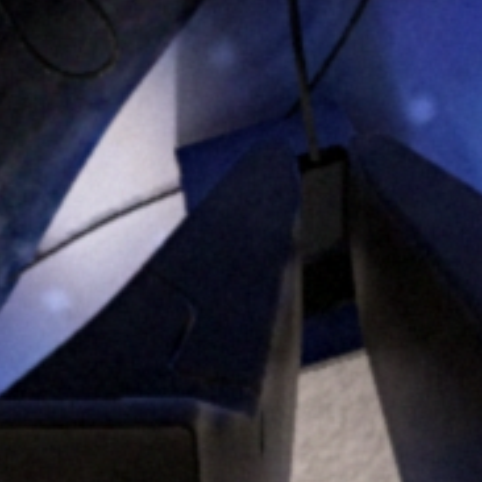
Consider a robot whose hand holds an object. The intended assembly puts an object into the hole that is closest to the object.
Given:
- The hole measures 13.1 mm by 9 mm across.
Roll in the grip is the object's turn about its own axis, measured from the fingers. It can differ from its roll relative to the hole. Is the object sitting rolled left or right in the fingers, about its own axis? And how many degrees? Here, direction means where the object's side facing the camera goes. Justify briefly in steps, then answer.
Across its leading end, its midline runs from x=294, y=253 to x=350, y=234
Square in the fingers, that would run from x=290, y=245 to x=354, y=242
So it's rolled about 25° right
So: 25 degrees right
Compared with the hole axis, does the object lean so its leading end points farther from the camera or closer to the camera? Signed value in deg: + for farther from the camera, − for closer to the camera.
4
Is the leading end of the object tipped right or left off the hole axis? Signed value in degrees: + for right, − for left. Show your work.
Leading end at x=322, y=244
20 mm back along its center line: x=323, y=77
If it were straight, that would be at x=278, y=79
The difference has a component of 43.9 px right
At about 10.05 px/mm, that's 43.9 / 10.05 = 4.4 mm
Its tail end leans asin(4.4 / 20) = 13° that way, so its leading end points left
So: -13
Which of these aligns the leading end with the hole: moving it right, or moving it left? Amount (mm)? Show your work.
Leading end at x=322, y=244, hole at x=330, y=279
Gap along the axis ≈ 4.7 mm
Pushed straight in, it lands at x=331, y=278
Its miss has a component of 1.6 px right
Scale that way ≈ 9.05 px/mm
Offset = 1.6 / 9.05 = 0.2 mm
So: 0.2 mm left
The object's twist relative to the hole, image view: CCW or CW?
CCW
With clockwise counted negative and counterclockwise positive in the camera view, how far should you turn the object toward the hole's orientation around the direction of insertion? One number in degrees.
-18°
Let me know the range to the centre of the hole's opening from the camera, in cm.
11.4 cm
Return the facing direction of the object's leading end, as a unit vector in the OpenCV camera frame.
[0.04, 0.90, 0.43]
